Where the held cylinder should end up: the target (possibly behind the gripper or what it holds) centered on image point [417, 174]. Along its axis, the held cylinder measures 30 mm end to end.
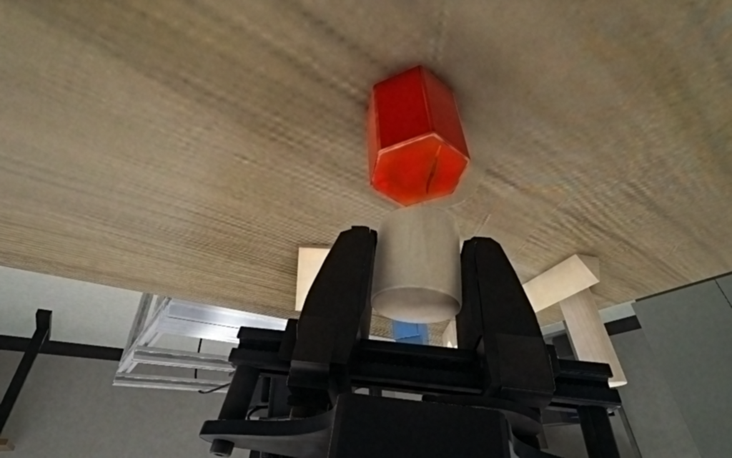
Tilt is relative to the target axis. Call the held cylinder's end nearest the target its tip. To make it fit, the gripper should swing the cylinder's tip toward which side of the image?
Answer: Left
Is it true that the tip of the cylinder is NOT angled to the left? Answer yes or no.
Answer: yes
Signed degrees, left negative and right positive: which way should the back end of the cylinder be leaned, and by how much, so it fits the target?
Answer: +8°
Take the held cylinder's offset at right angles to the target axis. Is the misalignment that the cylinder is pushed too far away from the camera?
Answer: Yes
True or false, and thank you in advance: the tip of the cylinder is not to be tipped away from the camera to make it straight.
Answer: True
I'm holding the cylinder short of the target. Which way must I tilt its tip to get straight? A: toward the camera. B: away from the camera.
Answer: A
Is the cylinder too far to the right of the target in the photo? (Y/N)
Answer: N
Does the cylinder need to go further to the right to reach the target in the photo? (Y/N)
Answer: Y
